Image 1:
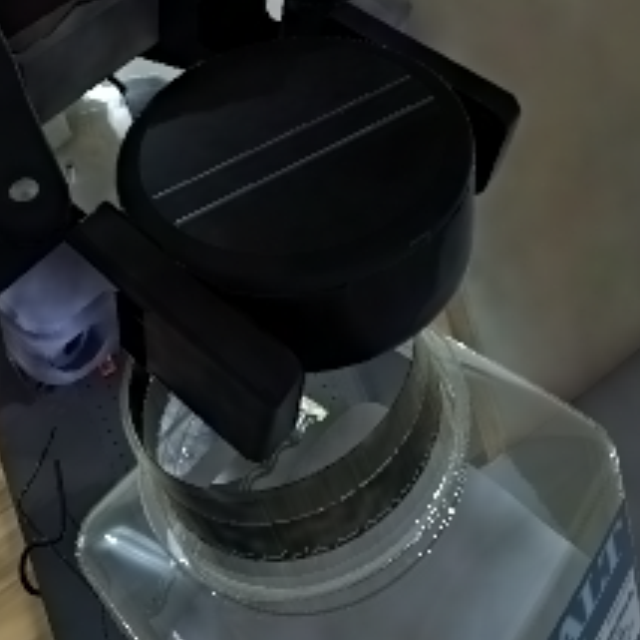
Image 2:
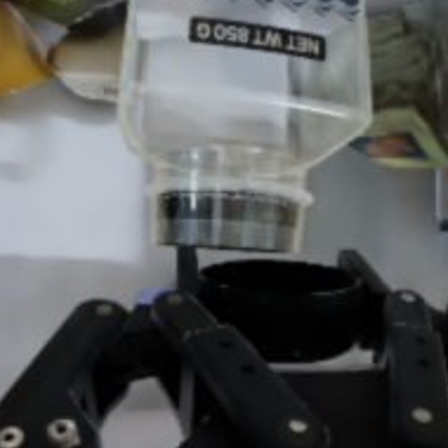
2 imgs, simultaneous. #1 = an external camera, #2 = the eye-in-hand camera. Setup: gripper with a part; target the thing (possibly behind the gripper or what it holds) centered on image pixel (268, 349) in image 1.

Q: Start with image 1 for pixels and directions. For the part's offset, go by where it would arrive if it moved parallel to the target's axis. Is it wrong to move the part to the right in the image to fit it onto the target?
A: Yes

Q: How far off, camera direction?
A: 13.3 mm too far from the camera.

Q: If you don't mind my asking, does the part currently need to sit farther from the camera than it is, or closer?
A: closer

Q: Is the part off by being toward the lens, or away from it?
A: Away from the lens, 13.3 mm.

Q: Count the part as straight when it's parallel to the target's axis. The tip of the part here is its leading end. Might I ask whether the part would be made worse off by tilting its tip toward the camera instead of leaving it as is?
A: No

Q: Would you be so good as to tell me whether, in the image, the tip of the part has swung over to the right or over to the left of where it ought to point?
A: It has swung 8.1° over to the left.

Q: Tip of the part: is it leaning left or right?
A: Left.

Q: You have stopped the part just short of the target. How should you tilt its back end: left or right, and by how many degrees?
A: Left, 8.1°
